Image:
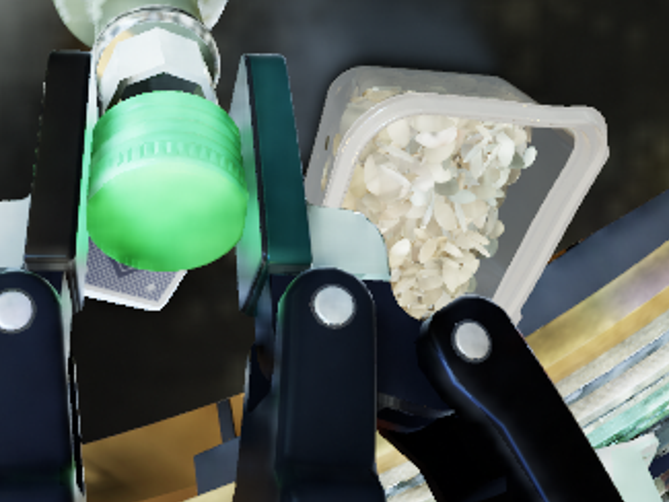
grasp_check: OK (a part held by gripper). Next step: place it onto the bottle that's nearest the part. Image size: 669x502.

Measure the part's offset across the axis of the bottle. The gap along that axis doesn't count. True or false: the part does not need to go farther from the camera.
True

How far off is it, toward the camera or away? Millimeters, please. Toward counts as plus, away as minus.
-1.8 mm

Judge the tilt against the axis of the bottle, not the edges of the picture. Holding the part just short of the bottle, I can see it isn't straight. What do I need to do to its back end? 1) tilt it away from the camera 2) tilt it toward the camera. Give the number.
2

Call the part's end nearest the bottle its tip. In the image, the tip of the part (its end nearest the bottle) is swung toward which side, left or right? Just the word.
right

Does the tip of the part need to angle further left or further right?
Further left
